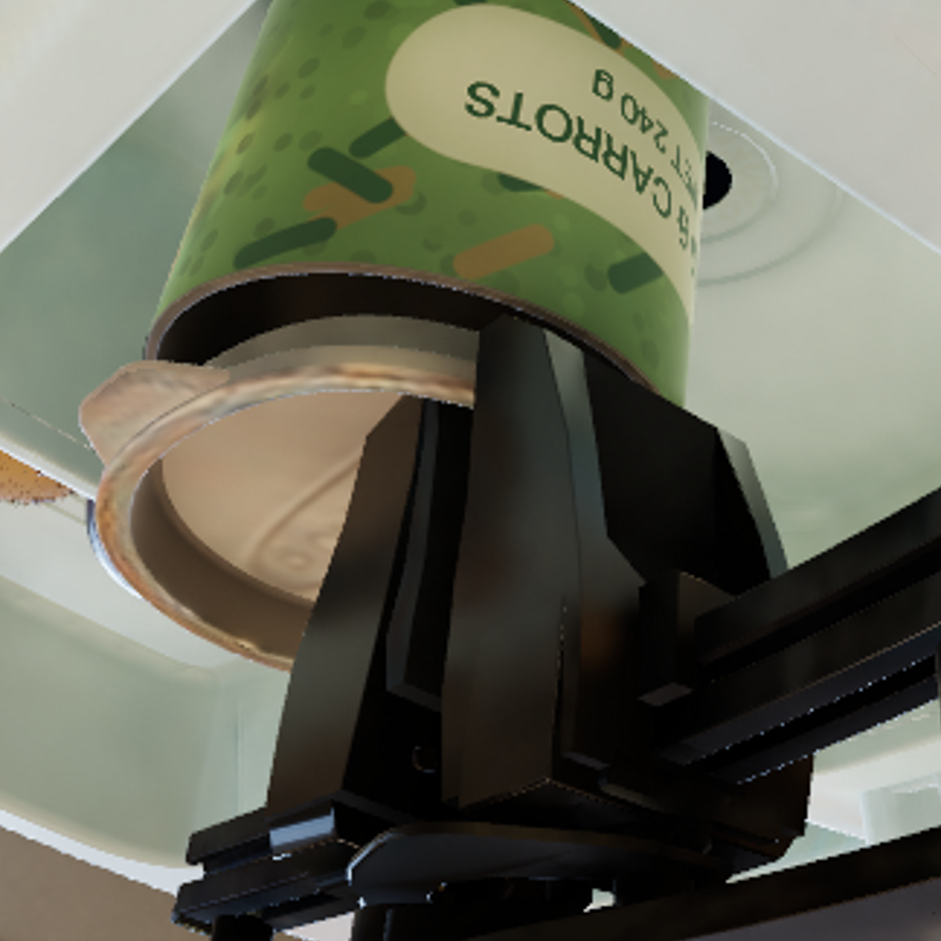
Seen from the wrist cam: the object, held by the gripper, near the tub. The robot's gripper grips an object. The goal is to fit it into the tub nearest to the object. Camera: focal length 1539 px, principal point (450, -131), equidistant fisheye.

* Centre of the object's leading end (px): (389, 482)
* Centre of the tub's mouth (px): (405, 430)
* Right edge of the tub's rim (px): (659, 482)
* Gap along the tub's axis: 7.1 mm
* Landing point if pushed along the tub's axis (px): (401, 430)
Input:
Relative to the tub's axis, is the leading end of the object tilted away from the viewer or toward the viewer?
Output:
Away
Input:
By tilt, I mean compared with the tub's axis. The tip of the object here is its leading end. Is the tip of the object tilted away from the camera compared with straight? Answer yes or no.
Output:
yes
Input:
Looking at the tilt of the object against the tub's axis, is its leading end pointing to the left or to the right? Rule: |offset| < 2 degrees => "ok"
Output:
Left
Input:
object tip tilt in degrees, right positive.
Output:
-5
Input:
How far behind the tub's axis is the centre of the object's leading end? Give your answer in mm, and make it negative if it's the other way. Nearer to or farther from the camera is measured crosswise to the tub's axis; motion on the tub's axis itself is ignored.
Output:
+0.2
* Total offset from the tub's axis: 0.5 mm
